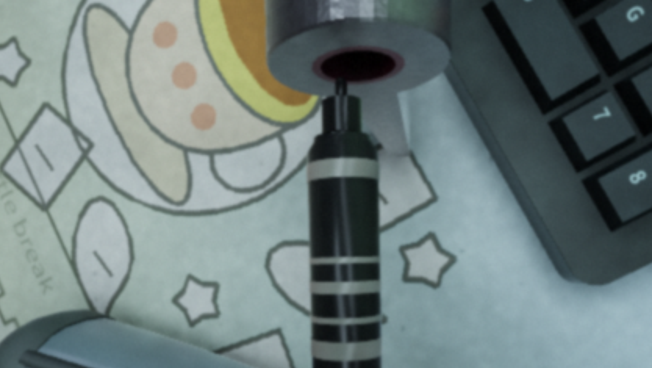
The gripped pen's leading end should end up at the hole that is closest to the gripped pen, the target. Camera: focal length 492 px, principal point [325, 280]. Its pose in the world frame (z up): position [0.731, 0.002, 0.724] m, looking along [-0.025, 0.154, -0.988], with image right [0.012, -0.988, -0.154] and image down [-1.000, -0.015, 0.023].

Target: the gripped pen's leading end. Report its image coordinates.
[340, 76]
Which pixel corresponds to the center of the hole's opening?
[357, 67]
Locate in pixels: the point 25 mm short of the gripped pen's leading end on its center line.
[343, 222]
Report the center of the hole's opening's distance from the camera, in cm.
9.6 cm
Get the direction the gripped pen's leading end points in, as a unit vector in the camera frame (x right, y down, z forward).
[-0.02, -1.00, -0.04]
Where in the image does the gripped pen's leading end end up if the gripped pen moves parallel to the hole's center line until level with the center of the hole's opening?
[340, 60]
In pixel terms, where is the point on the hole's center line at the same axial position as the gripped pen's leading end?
[358, 82]
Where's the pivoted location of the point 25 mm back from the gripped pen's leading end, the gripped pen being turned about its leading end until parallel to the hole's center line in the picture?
[343, 222]
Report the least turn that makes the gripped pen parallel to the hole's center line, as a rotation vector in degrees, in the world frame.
[0, 1, 0]
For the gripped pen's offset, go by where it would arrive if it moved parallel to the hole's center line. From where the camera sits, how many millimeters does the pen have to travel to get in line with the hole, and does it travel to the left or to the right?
3.0 mm, to the right
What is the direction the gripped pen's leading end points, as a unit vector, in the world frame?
[1.00, 0.03, 0.02]
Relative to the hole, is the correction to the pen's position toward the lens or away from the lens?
Away from the lens
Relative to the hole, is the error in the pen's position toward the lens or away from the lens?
Toward the lens
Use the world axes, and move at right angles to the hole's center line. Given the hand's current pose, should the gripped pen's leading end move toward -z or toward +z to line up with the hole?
-z
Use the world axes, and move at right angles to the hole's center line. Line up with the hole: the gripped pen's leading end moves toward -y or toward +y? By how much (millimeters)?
2.7 mm -y
